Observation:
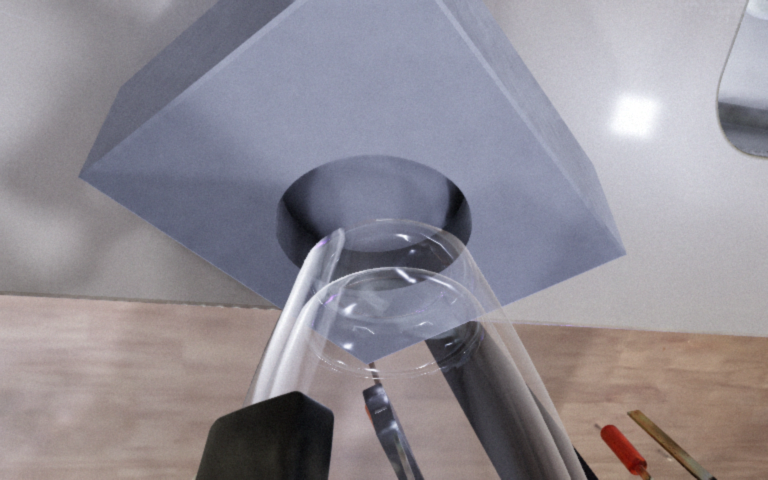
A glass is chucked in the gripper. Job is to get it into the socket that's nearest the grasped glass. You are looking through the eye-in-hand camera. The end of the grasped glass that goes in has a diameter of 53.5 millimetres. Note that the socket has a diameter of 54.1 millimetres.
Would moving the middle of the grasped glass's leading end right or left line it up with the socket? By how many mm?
left, 3.1 mm

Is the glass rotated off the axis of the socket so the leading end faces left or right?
left

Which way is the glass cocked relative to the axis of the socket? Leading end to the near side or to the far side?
far side

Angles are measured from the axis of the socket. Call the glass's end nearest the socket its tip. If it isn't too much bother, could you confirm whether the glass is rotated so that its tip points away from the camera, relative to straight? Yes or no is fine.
Yes

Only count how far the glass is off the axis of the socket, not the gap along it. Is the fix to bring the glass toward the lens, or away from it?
Toward the lens, 4.4 mm.
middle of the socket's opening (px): [373, 230]
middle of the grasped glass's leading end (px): [385, 277]
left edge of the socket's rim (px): [275, 232]
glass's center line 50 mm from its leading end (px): [398, 455]
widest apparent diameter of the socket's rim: 198 px
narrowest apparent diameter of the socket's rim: 135 px
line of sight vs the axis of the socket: 47 degrees
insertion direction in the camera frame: [-0.02, -0.74, 0.67]
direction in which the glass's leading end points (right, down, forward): [-0.05, -0.70, 0.71]
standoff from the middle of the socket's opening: 12.9 mm
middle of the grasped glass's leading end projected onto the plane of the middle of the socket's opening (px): [385, 241]
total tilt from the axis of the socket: 3 degrees
